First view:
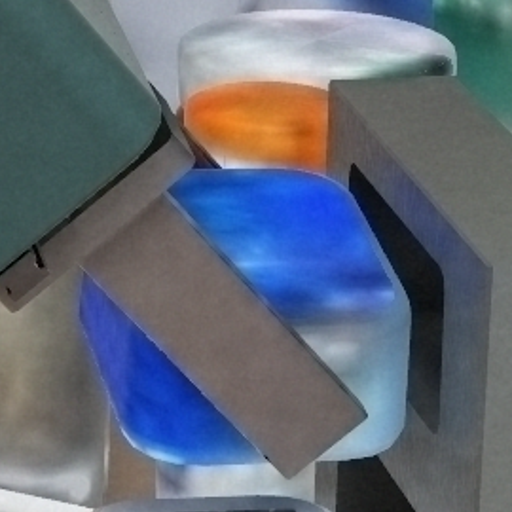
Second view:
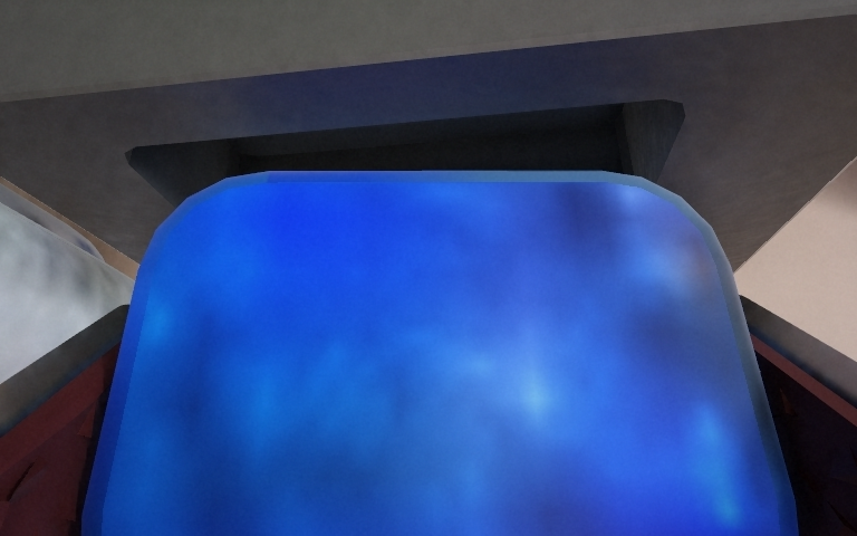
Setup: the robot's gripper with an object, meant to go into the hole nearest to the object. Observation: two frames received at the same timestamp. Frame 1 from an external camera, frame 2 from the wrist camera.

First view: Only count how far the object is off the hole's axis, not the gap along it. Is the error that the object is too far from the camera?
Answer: No

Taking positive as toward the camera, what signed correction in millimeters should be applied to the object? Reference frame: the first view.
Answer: -3 mm

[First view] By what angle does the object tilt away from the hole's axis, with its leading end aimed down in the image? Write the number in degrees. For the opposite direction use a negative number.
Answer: -1

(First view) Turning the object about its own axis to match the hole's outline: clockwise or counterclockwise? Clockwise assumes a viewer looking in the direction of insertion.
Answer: Counterclockwise

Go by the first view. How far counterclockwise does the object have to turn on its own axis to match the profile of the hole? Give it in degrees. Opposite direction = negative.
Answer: 8

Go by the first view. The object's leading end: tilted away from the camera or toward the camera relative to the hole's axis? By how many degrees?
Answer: 0°
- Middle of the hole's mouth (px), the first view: (391, 294)
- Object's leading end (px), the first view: (378, 305)
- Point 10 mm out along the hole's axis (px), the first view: (338, 296)
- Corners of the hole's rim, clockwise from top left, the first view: (349, 157), (446, 274), (438, 442), (343, 311)
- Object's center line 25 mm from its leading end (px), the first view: (242, 314)
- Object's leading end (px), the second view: (432, 215)
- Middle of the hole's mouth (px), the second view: (407, 193)
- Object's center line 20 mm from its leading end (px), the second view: (435, 360)
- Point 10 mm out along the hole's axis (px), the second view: (406, 259)
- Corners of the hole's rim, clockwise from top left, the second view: (106, 149), (703, 95), (636, 227), (226, 254)
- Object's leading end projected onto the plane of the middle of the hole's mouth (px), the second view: (432, 194)
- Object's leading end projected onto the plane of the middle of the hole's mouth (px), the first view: (396, 304)

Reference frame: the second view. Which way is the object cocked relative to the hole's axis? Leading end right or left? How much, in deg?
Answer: 0°
